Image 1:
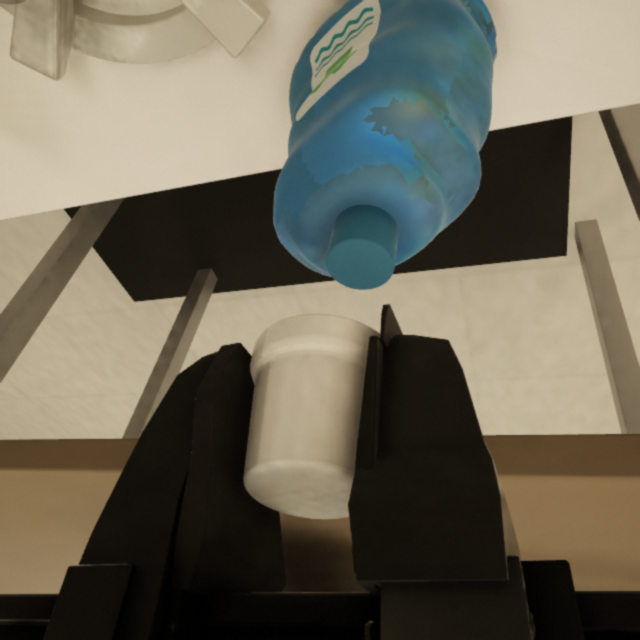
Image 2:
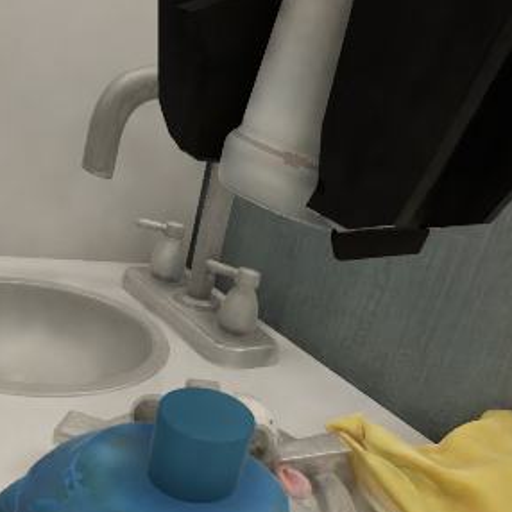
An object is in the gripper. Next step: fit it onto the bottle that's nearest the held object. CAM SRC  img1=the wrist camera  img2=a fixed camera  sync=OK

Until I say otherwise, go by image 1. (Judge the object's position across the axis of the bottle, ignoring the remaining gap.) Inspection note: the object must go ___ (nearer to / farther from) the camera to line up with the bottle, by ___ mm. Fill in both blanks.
Farther from, 7.3 mm
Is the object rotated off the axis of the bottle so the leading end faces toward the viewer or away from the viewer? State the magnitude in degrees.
Away, 0.4°
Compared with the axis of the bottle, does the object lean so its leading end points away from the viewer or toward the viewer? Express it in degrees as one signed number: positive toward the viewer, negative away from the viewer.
-0.4
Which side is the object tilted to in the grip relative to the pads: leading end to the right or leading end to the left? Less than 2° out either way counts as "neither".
neither
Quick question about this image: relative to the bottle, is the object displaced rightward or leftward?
It's displaced leftward.
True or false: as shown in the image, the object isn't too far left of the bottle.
False
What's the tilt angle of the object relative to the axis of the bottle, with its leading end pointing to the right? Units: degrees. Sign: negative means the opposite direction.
-2.5
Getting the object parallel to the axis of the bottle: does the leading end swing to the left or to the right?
Right
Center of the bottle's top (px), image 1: (359, 266)
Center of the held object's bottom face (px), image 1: (325, 360)
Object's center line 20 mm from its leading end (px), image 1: (311, 468)
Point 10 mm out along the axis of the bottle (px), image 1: (354, 298)
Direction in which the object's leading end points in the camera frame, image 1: [0.11, -0.74, 0.66]
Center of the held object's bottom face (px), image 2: (304, 205)
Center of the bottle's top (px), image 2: (208, 410)
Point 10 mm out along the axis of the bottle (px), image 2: (223, 354)
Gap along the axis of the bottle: 32.6 mm
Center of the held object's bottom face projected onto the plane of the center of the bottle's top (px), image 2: (247, 402)
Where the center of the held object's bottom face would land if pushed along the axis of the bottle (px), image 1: (349, 238)
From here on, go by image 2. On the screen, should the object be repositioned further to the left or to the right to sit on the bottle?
It should be repositioned further to the left.
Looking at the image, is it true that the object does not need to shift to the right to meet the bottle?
Yes
